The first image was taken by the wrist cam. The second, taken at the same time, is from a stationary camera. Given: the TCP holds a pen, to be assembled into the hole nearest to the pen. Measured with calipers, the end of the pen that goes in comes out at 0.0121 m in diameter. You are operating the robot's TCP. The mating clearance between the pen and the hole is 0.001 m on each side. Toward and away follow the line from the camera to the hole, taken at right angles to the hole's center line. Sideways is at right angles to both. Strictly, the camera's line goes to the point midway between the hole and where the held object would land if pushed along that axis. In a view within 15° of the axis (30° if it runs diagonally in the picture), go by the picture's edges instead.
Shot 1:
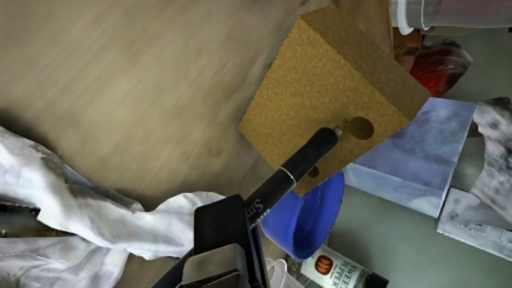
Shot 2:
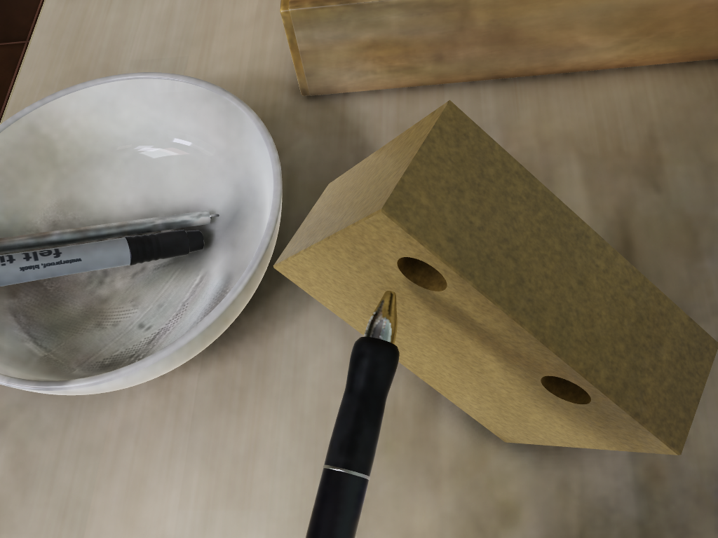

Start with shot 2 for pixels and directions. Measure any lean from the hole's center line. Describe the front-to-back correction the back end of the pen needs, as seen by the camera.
Leaning toward the camera
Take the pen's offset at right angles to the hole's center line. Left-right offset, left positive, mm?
4.6 mm
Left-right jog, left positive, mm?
-4.6 mm
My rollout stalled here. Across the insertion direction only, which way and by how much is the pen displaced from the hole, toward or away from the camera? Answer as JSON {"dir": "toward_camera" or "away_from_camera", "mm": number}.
{"dir": "away_from_camera", "mm": 7.8}
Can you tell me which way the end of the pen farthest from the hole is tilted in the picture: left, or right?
Right
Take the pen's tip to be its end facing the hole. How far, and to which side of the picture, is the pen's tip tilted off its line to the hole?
15.6° to the left
